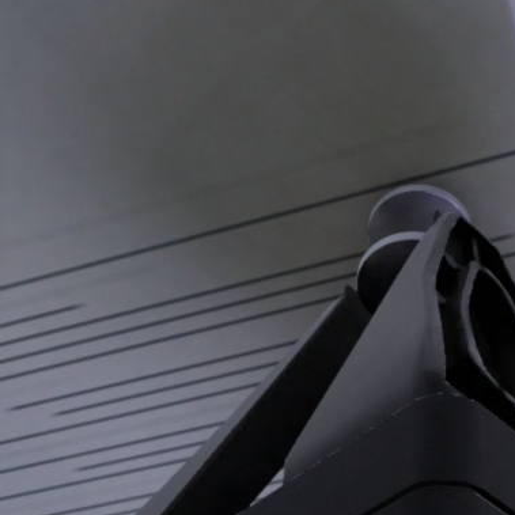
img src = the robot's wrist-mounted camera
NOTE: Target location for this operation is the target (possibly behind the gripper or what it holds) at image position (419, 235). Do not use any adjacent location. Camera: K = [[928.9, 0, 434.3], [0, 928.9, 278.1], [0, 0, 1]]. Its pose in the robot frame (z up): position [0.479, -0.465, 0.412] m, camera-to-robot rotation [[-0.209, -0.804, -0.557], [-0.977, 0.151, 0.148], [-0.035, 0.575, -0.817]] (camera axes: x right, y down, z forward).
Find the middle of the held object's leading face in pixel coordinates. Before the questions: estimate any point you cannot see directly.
(415, 276)

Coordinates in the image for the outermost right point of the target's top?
(471, 240)

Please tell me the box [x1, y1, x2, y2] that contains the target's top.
[367, 190, 471, 278]

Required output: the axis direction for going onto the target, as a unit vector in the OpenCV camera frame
[0.03, -0.58, 0.82]

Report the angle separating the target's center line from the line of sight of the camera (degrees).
32.6

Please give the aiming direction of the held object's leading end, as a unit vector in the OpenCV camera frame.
[0.03, -0.59, 0.81]

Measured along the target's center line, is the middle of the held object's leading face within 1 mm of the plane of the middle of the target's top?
no

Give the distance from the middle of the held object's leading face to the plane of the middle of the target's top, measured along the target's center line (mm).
18

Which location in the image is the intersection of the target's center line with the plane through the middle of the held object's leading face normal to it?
(414, 291)

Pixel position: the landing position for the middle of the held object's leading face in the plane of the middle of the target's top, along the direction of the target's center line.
(420, 221)

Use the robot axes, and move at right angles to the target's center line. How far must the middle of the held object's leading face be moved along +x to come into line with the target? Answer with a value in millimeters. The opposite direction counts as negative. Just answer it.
-3

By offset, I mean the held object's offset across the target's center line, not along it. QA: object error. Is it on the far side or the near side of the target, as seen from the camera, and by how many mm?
Near side, 3 mm

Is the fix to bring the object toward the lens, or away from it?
Away from the lens, 3 mm.

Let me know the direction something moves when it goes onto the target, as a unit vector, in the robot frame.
[0.00, 0.00, -1.00]

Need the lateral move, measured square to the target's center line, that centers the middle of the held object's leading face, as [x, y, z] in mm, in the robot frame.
[-3.0, 0.8, 0.0]

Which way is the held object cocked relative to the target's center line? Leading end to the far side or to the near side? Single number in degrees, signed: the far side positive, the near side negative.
-0.9
